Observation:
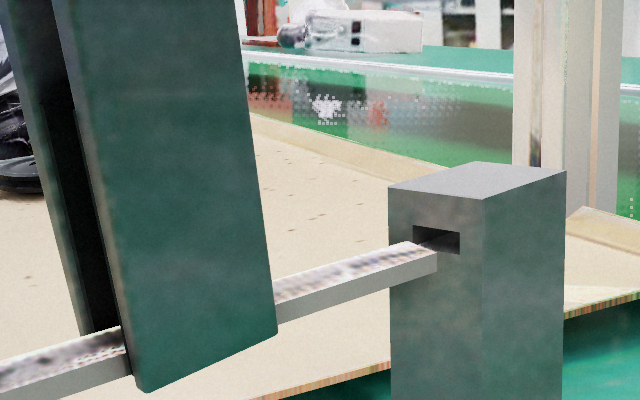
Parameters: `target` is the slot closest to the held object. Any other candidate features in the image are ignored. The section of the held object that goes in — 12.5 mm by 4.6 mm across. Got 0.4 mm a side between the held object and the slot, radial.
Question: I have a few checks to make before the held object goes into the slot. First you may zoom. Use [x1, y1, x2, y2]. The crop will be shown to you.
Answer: [290, 120, 510, 340]
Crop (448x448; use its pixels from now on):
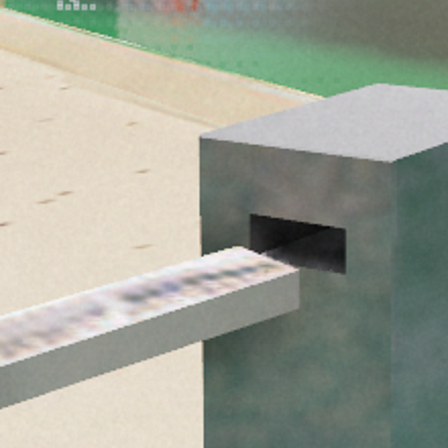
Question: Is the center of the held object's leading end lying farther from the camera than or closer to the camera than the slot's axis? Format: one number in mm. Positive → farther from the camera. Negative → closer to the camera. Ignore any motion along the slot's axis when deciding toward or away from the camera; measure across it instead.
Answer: 2.8
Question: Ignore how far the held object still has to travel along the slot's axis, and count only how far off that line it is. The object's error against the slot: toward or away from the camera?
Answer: Away
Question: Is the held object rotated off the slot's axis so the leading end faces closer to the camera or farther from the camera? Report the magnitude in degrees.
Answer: 13° closer
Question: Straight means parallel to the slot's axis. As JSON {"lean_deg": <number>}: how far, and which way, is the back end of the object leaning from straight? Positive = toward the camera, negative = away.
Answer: {"lean_deg": -13}
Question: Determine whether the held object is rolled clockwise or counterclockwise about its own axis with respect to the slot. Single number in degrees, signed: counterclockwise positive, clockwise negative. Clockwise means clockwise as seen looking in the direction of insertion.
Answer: -1
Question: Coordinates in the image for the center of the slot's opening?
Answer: x=296, y=243
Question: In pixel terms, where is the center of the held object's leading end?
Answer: x=273, y=275
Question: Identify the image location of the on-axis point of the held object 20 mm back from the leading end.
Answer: x=139, y=316
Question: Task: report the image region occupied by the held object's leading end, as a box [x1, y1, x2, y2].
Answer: [238, 247, 309, 302]
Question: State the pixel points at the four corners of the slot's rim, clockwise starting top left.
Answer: x=249, y=213, x=345, y=228, x=345, y=274, x=249, y=258
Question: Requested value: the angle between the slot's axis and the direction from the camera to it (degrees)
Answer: 37
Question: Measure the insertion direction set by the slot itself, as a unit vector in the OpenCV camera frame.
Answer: [0.65, -0.18, 0.74]
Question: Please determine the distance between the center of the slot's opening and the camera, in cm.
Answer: 23.4 cm
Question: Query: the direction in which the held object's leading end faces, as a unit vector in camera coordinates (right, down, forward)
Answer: [0.80, -0.20, 0.57]
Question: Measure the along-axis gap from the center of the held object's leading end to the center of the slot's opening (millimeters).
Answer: 2.7
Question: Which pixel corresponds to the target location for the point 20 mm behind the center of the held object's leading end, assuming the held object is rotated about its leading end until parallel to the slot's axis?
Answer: x=168, y=315
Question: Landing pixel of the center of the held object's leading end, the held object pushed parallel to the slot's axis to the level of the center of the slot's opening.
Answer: x=286, y=269
